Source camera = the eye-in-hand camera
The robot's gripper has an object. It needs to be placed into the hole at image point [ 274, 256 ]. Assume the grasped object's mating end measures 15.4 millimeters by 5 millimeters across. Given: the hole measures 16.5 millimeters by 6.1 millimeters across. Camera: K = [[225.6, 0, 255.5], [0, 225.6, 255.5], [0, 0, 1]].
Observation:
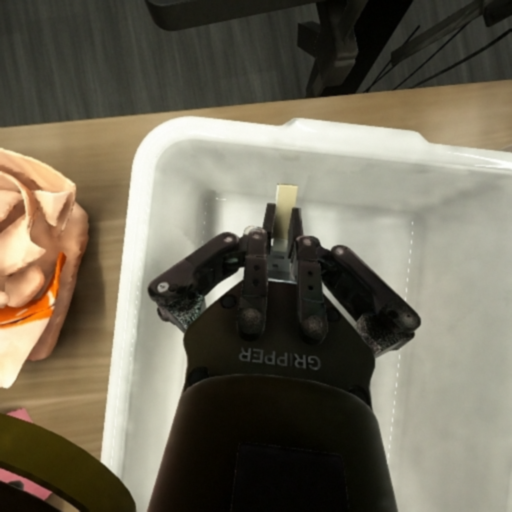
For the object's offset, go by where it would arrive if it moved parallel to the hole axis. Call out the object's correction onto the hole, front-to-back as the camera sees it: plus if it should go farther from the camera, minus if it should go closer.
-4 mm
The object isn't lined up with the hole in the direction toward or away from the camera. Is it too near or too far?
Too far
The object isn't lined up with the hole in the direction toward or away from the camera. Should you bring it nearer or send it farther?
Nearer
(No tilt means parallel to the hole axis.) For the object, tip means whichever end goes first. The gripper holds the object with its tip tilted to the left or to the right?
The tip is tilted to the right.
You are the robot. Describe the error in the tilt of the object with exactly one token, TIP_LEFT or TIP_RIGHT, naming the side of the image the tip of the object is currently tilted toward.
TIP_RIGHT
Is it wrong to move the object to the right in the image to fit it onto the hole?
Yes
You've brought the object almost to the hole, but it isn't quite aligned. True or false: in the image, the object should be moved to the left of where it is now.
True
